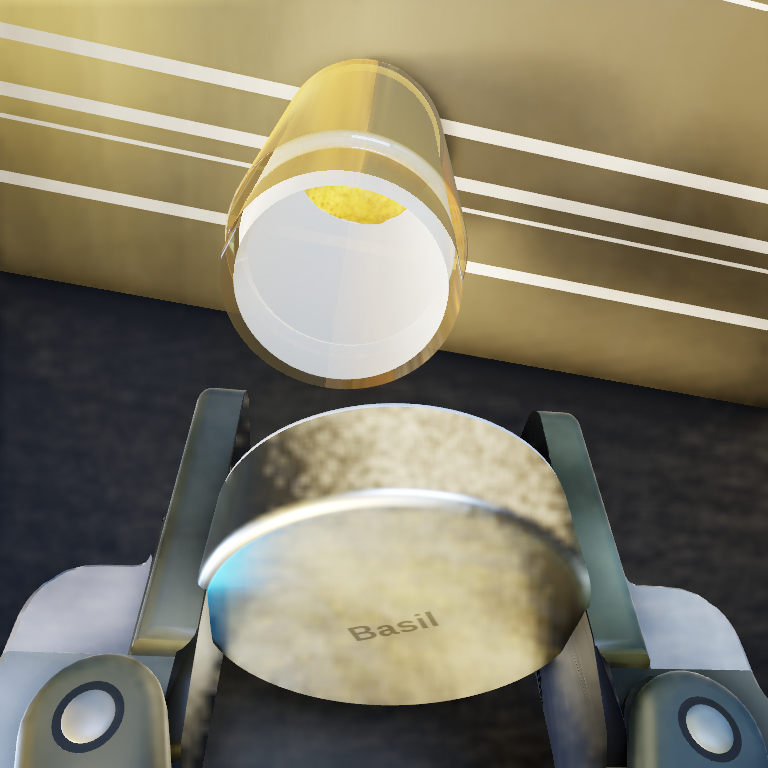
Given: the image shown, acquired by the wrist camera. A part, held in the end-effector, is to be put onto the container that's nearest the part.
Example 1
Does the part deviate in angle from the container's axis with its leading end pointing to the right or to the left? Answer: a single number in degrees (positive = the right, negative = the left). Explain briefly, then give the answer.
Leading end at (391,529)
10 mm back along its center line: (392,599)
If it were straight, that would be at (390,596)
The difference has a component of 2.0 px to the right
At about 8.59 px/mm, that's 2.0 / 8.59 = 0.2 mm
Its rear end leans asin(0.2 / 10) = 1° that way, so its leading end points to the left
=> -1
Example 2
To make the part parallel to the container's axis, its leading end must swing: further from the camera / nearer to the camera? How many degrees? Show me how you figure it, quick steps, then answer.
Leading end at (391,529)
10 mm back along its center line: (392,599)
If it were straight, that would be at (390,596)
The difference has a component of 3.6 px further from the camera
At about 5.23 px/mm, that's 3.6 / 5.23 = 0.7 mm
Its rear end leans asin(0.7 / 10) = 4° that way, so its leading end points nearer to the camera
=> further, 4°
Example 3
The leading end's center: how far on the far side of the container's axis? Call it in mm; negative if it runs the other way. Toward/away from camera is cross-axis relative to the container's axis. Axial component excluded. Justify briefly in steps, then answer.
Leading end at (391,529), container at (346,261)
Gap along the axis ≈ 47.5 mm
Pushed straight on, it lands at (392,335)
Its miss has a component of 69.7 px further from the camera
Scale that way ≈ 4.83 px/mm
Offset = 69.7 / 4.83 = 14.4 mm
=> 14.4
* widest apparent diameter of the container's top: 239 px
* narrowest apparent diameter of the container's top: 217 px
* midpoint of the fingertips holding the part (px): (384,432)
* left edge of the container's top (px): (225,252)
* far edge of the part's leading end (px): (379,618)
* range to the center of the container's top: 11.2 cm
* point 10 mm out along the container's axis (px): (342,288)
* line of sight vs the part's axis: 53°
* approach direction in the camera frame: [0.02, -0.59, 0.81]
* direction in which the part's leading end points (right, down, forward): [0.00, -0.64, 0.76]
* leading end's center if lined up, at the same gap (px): (319,439)
